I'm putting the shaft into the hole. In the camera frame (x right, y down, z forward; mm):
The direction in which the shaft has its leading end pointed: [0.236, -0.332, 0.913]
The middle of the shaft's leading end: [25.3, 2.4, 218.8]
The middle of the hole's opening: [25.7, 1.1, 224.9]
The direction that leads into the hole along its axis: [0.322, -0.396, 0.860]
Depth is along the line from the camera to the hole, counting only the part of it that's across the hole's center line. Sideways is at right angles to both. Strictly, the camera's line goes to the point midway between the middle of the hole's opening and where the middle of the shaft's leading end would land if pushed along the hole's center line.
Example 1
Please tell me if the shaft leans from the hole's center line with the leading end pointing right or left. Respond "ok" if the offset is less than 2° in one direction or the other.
left
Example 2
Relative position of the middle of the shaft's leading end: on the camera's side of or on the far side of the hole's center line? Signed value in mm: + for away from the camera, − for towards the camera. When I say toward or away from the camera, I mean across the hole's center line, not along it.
-2
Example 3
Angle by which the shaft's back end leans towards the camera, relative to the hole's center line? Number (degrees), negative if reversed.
6
